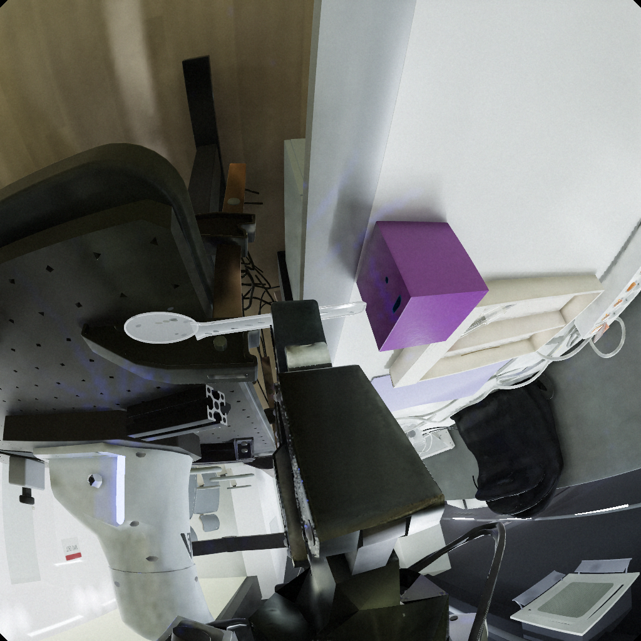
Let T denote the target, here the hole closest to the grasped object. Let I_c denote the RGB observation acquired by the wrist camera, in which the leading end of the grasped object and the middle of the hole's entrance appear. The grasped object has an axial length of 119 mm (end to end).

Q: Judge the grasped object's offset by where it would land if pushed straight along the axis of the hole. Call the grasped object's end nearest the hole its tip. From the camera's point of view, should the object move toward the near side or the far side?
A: Toward the far side.
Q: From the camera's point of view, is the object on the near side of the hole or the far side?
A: The near side.
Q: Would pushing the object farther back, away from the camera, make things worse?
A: No
